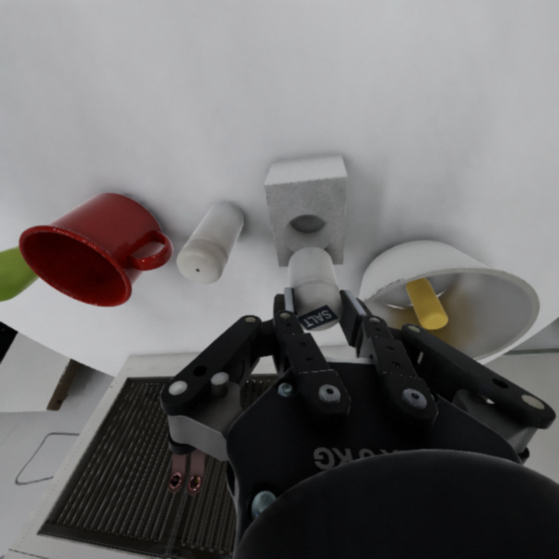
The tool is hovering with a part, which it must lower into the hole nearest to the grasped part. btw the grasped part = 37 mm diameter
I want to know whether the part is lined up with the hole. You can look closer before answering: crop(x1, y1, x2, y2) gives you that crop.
crop(230, 170, 420, 360)
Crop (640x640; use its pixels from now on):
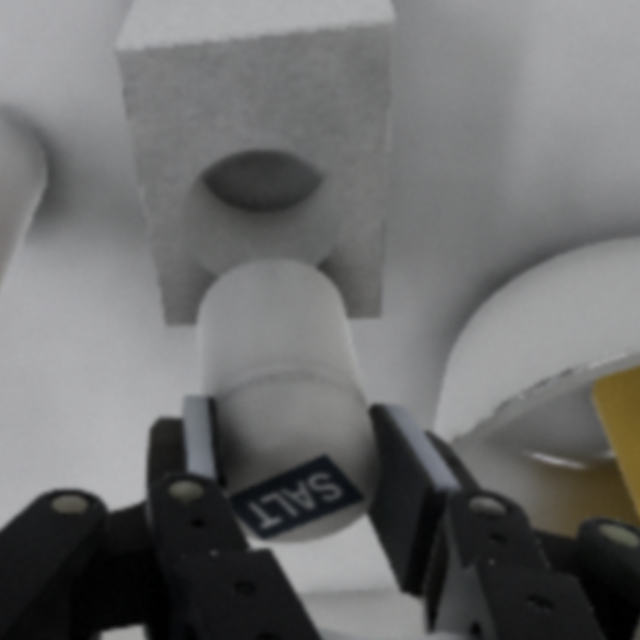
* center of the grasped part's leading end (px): (269, 313)
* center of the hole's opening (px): (259, 222)
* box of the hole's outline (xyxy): [181, 149, 340, 286]
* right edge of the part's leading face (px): (340, 311)
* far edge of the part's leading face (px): (267, 366)
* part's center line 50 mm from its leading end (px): (287, 461)
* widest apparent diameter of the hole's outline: 160 px
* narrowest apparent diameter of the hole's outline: 137 px
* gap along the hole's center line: 6.2 mm
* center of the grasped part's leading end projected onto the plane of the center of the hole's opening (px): (269, 299)

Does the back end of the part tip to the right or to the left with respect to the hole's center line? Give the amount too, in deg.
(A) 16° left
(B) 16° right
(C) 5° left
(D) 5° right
D

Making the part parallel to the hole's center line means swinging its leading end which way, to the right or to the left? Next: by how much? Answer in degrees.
right, 5°

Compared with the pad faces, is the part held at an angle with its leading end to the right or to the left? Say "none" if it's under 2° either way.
none

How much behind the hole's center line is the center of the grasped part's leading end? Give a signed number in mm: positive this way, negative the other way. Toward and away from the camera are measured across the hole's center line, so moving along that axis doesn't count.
23.2
